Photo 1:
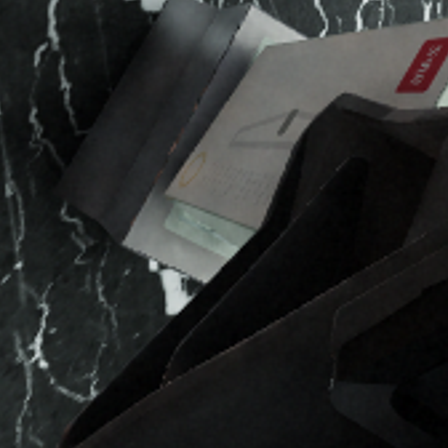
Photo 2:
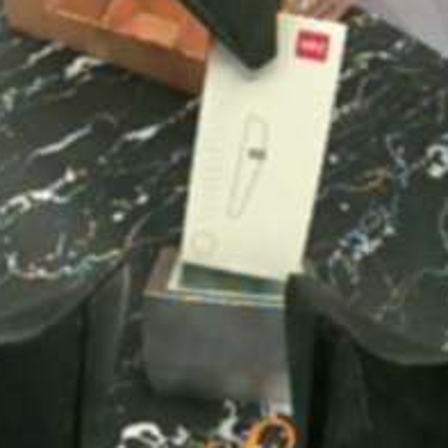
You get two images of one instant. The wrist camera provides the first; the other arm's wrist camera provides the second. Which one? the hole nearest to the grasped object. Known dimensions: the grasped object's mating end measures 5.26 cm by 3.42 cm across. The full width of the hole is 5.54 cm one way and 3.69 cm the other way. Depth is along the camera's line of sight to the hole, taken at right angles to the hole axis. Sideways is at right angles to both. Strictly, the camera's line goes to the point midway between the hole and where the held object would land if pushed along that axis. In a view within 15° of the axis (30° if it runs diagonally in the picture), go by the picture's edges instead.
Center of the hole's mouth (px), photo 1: [273, 159]
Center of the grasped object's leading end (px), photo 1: [260, 149]
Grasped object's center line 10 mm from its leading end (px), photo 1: [273, 152]
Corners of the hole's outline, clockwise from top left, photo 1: [265, 50], [360, 106], [281, 269], [176, 218]
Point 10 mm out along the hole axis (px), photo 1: [285, 163]
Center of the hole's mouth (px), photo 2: [240, 276]
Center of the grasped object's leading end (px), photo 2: [241, 259]
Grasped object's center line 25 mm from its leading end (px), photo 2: [250, 208]
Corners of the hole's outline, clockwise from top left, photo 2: [184, 256], [294, 265], [305, 298], [176, 287]
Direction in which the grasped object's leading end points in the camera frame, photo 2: [-0.16, 0.95, 0.25]
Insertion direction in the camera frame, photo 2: [-0.10, 0.97, 0.24]
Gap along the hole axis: 5.7 mm
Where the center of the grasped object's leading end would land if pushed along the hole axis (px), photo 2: [240, 270]
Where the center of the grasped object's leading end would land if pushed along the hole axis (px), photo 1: [254, 148]
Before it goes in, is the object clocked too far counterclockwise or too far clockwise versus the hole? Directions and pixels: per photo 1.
clockwise
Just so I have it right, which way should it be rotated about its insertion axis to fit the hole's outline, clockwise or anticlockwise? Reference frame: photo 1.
Anticlockwise
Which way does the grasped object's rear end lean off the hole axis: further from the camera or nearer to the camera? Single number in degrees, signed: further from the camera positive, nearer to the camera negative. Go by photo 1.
1.7
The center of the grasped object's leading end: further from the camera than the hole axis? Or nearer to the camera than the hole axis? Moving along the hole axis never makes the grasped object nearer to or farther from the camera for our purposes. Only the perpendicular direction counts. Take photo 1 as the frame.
Nearer
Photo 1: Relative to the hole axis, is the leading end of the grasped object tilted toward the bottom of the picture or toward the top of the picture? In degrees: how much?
2.9 degrees down
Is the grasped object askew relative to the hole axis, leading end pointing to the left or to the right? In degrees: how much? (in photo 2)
3.2 degrees left
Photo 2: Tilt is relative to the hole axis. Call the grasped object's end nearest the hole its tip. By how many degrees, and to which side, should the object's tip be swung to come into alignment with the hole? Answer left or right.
3.2 degrees, right
